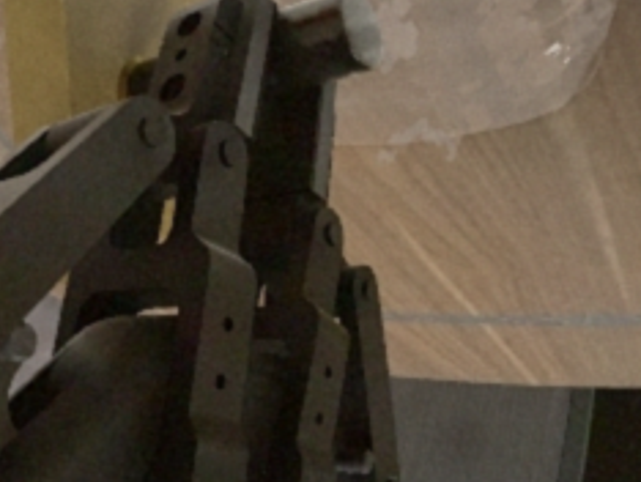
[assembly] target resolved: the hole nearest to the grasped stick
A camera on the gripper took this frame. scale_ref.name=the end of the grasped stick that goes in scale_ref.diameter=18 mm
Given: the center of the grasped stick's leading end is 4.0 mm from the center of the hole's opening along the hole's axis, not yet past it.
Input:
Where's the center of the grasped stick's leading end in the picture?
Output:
(150, 95)
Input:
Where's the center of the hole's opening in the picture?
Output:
(138, 94)
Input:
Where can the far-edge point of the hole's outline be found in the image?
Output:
(158, 95)
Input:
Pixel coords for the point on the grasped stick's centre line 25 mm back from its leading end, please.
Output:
(226, 70)
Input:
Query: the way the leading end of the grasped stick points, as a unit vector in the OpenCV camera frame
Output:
[-0.74, 0.21, 0.63]
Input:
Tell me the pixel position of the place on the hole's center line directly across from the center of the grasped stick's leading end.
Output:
(151, 94)
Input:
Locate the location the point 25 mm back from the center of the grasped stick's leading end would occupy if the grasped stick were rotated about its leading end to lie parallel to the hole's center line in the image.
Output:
(239, 97)
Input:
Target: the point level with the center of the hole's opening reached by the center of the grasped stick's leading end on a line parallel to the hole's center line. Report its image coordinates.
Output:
(137, 95)
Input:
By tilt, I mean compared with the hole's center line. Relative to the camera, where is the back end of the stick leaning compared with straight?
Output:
Toward the camera
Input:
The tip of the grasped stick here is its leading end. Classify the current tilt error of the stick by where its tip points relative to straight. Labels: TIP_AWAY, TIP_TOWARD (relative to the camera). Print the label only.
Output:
TIP_AWAY
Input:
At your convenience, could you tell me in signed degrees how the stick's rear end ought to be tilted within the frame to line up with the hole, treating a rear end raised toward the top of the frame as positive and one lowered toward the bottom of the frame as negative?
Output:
-14°
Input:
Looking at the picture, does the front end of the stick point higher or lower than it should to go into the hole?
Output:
lower
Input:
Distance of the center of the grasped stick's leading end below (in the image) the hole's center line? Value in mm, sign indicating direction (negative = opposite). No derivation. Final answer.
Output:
0.1
